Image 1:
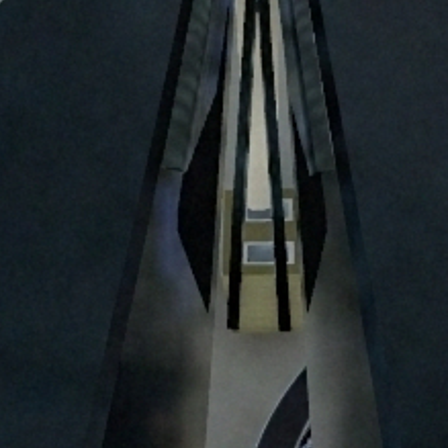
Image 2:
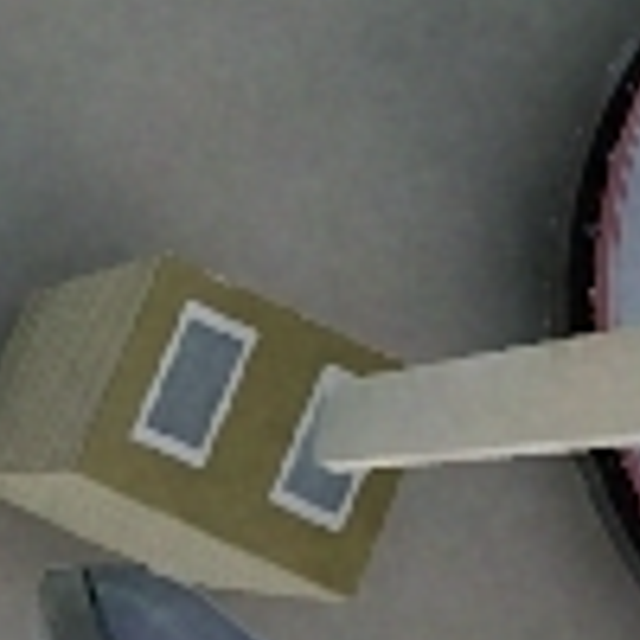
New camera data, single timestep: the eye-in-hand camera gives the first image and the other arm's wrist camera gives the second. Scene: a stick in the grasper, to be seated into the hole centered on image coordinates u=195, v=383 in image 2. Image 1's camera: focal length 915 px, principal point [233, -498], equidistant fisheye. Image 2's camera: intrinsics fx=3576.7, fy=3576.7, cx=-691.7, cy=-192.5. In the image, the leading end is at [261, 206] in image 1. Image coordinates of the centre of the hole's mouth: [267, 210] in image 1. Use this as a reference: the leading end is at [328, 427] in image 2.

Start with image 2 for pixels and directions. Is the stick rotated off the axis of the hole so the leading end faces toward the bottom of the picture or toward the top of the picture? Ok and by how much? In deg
1° down
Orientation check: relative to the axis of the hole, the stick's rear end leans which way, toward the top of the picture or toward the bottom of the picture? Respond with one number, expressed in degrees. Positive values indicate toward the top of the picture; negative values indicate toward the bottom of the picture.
1
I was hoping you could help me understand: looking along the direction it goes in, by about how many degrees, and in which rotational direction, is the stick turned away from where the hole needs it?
8° counterclockwise
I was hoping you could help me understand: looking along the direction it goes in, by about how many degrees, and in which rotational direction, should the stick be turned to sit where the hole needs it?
8° clockwise
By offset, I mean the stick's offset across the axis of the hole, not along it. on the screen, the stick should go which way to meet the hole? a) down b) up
b
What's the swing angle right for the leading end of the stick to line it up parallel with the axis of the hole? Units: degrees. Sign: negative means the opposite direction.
-1
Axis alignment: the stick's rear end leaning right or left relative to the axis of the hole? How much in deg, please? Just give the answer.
1° left
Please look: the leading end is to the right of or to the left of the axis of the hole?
right
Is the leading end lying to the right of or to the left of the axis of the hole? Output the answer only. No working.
right
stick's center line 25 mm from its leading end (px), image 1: [260, 155]
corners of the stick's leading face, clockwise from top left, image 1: [249, 205], [273, 202], [274, 208], [250, 211]
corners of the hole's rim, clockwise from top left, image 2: [189, 316], [246, 341], [200, 452], [143, 426]
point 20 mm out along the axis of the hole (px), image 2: [262, 375]
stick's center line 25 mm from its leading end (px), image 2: [429, 413]
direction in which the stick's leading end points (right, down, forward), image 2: [0.04, 0.20, 0.98]
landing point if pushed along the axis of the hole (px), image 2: [266, 431]
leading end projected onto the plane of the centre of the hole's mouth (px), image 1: [263, 234]
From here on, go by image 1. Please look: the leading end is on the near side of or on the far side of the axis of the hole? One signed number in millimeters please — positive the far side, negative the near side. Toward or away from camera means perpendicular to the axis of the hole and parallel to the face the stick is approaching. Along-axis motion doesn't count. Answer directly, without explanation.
-6
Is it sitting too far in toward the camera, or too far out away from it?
Too far in toward the camera
